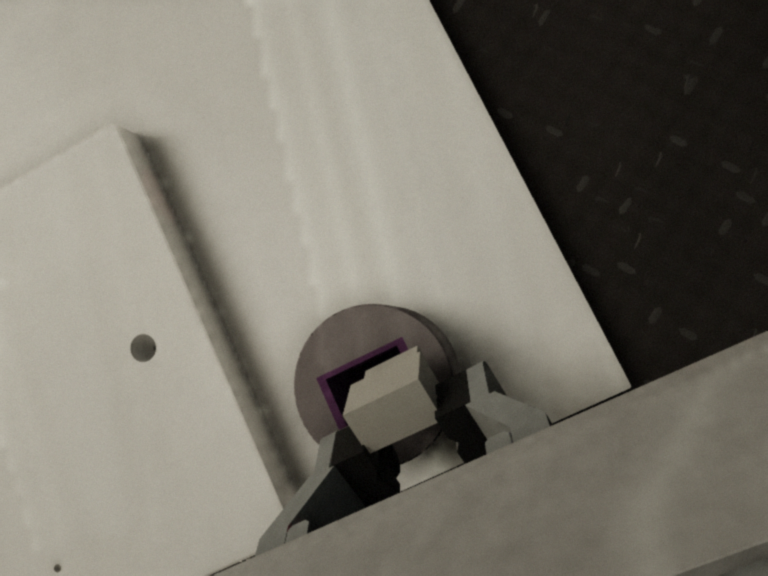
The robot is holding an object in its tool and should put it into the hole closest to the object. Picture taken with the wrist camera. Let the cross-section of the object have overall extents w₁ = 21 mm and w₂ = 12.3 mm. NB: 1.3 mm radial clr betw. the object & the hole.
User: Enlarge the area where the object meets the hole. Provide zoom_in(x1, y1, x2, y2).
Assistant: zoom_in(290, 230, 520, 460)
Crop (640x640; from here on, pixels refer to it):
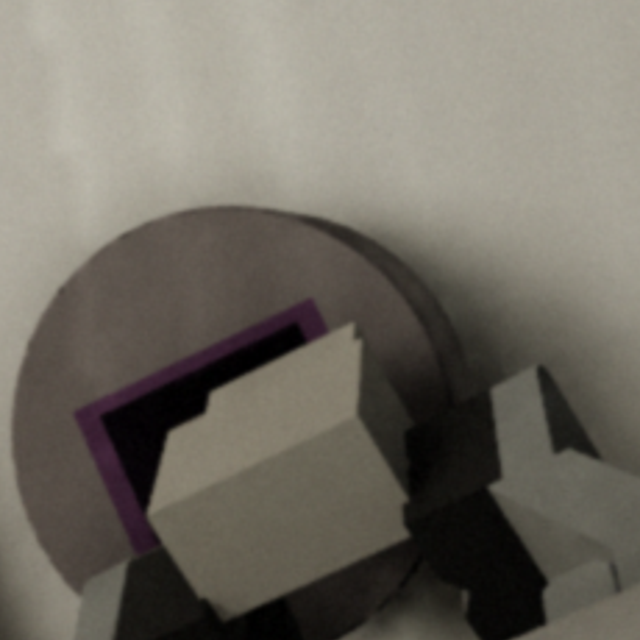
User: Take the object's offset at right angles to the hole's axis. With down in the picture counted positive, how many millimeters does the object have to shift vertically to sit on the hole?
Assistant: 5 mm
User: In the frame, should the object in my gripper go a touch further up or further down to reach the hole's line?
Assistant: down
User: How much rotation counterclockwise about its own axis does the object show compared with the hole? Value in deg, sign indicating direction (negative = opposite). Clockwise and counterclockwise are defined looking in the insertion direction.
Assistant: 1.3
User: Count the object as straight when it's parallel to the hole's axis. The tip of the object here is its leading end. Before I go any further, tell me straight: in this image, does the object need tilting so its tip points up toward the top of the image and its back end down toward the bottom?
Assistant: No
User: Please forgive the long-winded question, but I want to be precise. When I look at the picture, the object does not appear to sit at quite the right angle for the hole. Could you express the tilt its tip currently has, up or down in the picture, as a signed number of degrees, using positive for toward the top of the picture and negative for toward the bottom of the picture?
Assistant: +22.3°
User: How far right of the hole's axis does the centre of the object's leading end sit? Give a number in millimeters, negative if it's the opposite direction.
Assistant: 9
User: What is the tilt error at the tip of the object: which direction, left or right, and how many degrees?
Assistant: Left, 6.2°
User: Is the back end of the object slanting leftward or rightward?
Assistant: It slants rightward.
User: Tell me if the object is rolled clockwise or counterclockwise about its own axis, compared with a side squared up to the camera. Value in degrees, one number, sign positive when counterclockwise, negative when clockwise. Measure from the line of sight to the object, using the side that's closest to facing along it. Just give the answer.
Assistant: 35.8
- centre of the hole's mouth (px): (227, 433)
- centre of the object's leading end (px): (301, 389)
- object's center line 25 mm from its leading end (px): (286, 517)
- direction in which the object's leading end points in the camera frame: [0.08, -0.33, 0.94]
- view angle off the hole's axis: 13.5°
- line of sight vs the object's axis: 26.4°
